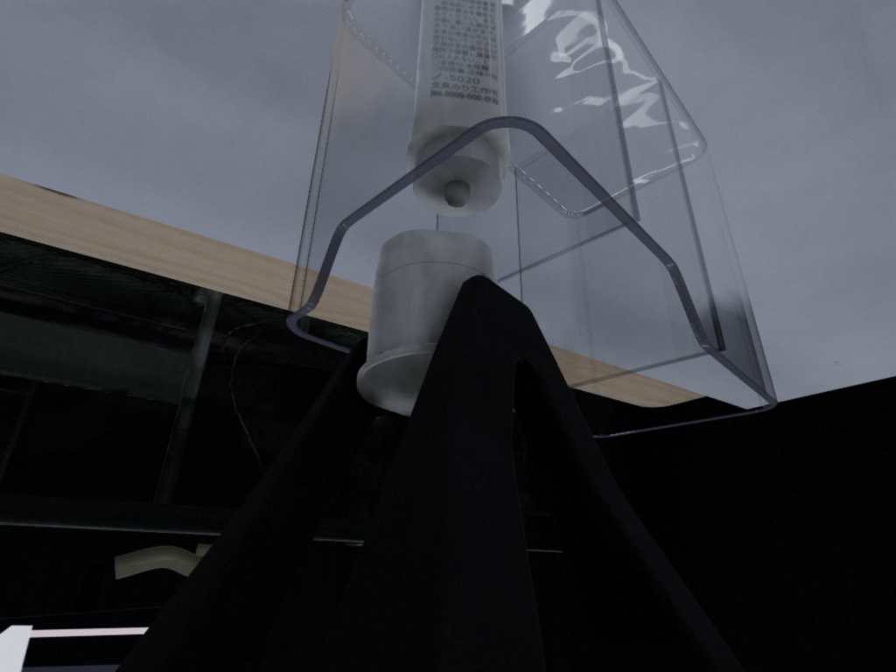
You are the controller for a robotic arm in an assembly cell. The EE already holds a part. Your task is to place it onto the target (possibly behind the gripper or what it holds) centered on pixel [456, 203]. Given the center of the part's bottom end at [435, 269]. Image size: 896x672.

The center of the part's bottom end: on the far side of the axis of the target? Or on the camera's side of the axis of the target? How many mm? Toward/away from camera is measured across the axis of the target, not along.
Far side, 0.4 mm

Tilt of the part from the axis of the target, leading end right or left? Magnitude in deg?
Left, 2°

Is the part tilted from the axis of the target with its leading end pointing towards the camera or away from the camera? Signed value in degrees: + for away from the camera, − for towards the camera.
6

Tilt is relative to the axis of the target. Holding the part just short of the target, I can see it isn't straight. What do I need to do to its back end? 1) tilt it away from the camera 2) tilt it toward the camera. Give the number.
1
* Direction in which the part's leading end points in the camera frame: [-0.02, -0.86, 0.51]
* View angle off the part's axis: 52°
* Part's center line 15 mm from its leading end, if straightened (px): [432, 337]
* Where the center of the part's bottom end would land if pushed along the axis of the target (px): [437, 204]
